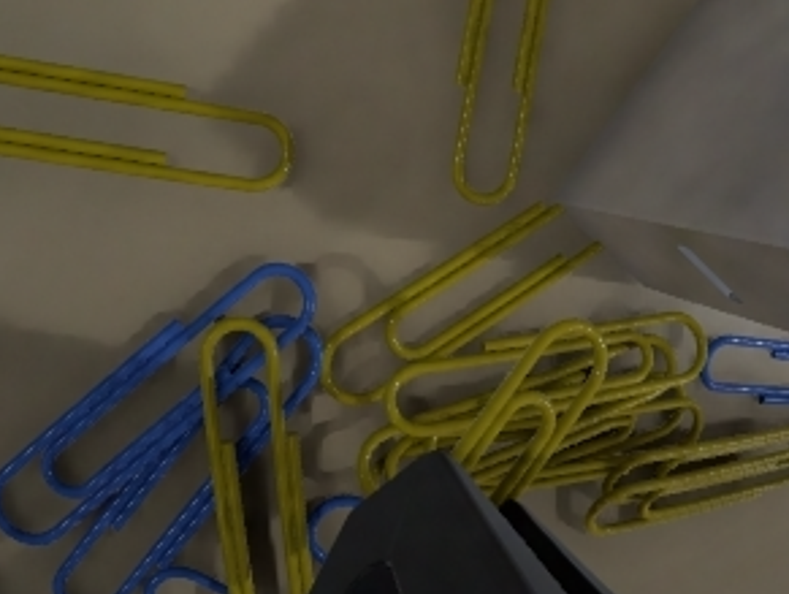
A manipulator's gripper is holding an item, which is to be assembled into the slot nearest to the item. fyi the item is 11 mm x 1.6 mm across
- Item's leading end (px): [594, 326]
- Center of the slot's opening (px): [710, 275]
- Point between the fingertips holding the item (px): [437, 508]
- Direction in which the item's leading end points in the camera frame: [0.59, -0.77, 0.25]
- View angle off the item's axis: 82°
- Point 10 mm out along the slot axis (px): [662, 346]
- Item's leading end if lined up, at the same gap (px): [649, 365]
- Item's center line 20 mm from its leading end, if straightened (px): [487, 471]
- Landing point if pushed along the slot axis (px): [657, 237]
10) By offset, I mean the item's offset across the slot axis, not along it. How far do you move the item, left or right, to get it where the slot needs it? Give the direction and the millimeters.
7.5 mm right
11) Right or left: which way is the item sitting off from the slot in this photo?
left
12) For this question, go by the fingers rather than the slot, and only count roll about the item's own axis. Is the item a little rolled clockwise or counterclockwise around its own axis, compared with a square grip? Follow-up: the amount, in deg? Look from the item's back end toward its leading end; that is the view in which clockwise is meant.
Clockwise, 5°
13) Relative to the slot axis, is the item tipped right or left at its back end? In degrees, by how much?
0°
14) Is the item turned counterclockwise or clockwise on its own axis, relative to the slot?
Clockwise
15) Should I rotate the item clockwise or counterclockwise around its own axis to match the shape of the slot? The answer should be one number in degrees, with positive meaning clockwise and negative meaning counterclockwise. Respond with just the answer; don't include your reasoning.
-5
